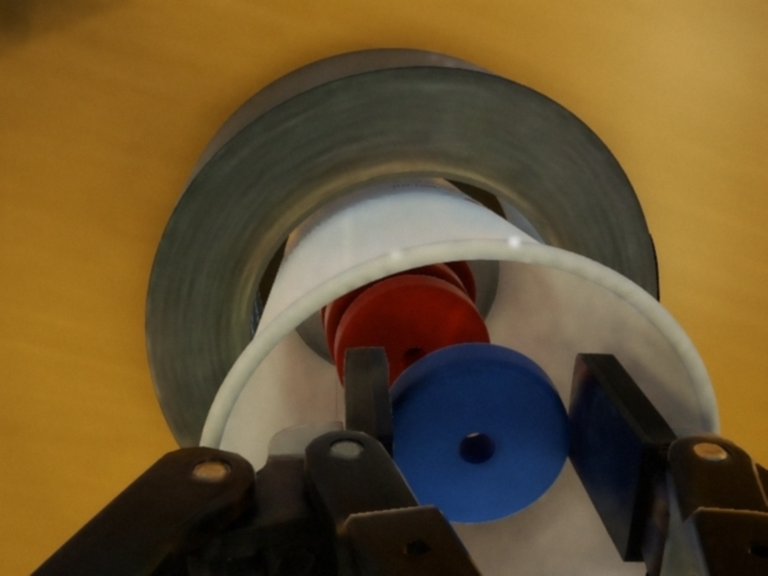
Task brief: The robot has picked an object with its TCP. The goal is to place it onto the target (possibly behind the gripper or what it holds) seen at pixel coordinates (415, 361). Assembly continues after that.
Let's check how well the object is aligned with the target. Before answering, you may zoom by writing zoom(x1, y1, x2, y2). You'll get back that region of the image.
zoom(230, 160, 600, 530)
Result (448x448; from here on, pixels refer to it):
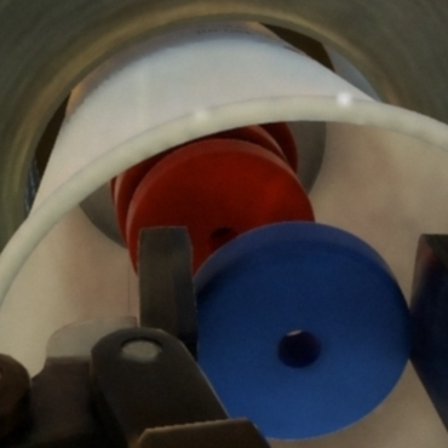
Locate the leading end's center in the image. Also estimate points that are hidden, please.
[290, 316]
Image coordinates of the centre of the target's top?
[224, 243]
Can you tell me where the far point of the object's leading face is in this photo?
[322, 401]
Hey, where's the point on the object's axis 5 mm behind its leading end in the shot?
[294, 333]
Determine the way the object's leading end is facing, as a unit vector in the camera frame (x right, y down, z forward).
[-0.05, -0.39, 0.92]
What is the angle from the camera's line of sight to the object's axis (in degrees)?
33
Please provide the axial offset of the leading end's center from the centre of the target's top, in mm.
31.4
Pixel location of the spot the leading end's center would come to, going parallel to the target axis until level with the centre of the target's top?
[255, 234]
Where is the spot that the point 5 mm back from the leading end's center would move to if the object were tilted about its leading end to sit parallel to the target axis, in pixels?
[296, 332]
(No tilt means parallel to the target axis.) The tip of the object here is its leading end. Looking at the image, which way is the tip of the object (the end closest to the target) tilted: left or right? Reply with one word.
right
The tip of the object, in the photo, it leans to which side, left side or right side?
right
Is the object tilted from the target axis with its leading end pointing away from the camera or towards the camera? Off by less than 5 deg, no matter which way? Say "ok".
ok
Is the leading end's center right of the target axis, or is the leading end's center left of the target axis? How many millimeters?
6.3 mm right
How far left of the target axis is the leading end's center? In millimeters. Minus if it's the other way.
-6.3
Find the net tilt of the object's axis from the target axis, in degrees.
4
